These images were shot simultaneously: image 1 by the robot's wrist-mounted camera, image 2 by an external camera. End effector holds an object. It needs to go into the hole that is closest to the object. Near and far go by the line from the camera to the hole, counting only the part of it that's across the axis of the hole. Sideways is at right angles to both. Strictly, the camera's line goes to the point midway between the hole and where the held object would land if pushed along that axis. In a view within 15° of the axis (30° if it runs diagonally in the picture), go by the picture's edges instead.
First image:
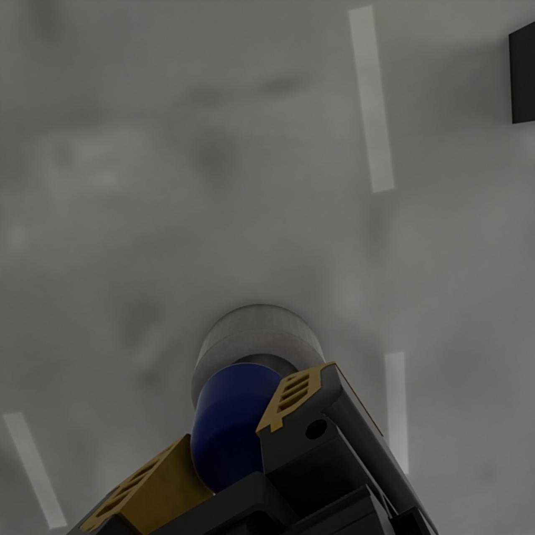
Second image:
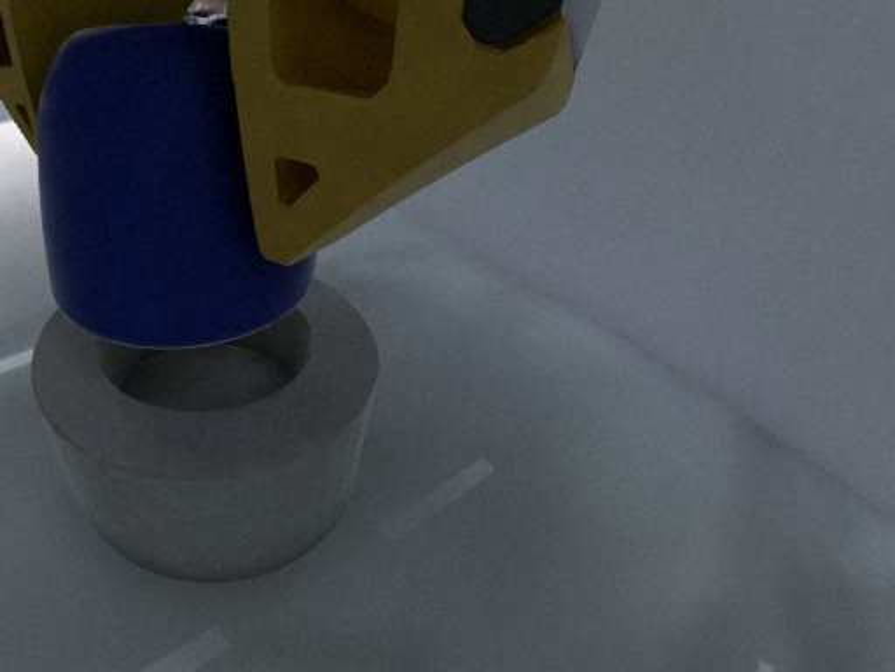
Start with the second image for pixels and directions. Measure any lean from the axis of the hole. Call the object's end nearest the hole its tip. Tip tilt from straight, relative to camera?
2° toward the camera.
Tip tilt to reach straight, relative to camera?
2° away from the camera.
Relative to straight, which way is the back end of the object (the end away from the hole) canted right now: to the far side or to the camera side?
Far side
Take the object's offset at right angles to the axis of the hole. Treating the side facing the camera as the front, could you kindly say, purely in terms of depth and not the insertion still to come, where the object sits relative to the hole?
In front of it
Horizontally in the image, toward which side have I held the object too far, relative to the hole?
The left.
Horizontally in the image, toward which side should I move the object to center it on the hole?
The right.
